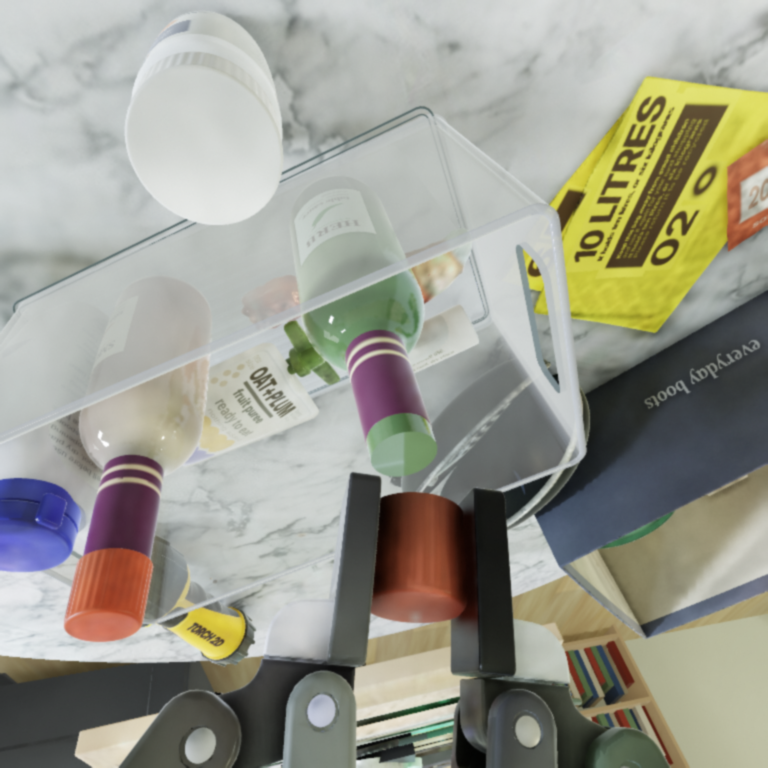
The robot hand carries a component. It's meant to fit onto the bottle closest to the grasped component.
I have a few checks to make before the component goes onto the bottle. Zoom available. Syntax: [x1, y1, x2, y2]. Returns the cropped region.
[190, 290, 580, 680]
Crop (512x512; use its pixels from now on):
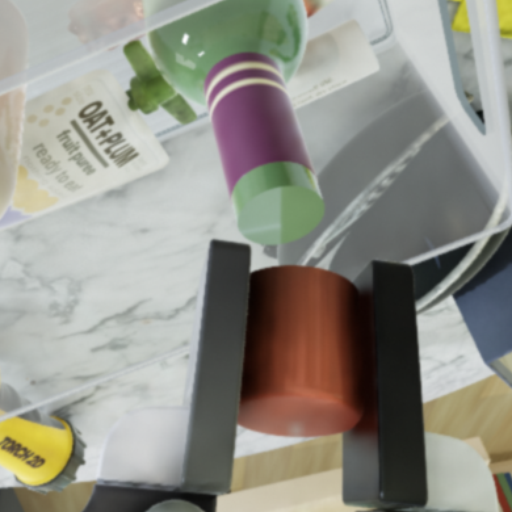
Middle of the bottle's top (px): (281, 216)
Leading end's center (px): (294, 295)
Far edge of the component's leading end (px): (304, 322)
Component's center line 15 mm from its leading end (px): (294, 376)
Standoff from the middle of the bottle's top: 0.0278 m
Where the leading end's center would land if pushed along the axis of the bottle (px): (264, 186)
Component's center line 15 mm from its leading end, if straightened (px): (315, 370)
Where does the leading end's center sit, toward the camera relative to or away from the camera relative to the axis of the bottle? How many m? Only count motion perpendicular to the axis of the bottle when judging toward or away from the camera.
Toward, 0.0118 m
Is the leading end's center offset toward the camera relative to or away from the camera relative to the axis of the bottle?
Toward
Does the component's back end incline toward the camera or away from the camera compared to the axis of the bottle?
Away
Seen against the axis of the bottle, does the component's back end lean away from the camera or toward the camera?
Away
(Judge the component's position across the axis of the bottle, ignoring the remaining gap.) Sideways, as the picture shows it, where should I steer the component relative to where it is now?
Further right
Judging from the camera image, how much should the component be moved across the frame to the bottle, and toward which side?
1.7 mm toward the right
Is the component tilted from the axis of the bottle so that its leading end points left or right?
Right
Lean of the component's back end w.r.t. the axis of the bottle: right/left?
Left
